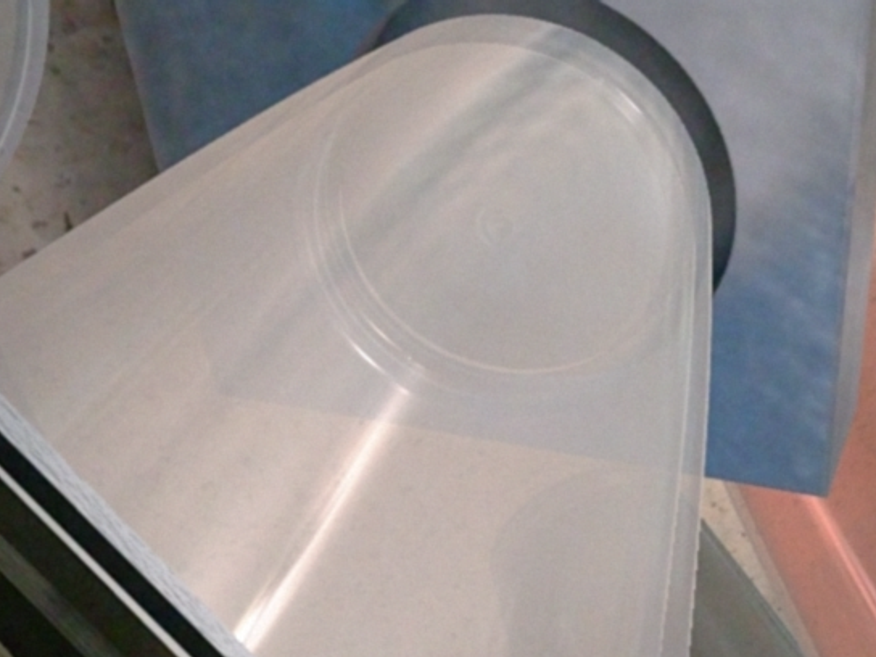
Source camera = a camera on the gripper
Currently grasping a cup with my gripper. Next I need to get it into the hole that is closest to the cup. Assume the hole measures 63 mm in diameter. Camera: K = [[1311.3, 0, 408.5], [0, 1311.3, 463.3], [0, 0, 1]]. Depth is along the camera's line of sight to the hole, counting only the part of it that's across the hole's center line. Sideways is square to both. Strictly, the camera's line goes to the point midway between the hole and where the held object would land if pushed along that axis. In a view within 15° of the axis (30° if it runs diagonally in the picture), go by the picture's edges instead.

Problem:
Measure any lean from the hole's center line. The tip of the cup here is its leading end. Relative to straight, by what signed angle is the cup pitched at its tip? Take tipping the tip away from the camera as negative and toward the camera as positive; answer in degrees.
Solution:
-7°
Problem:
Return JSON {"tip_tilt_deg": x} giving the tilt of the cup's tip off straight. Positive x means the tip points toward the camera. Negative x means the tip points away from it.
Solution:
{"tip_tilt_deg": -7}
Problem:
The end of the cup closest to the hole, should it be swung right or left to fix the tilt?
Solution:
It should be swung right.
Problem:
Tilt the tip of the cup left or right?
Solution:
Right
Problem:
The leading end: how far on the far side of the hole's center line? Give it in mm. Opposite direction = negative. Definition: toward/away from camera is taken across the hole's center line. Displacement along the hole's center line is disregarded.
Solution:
+1.5
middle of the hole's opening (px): (520, 195)
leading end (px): (506, 216)
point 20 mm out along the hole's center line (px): (467, 262)
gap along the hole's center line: 4.2 mm
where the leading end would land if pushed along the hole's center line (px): (516, 203)
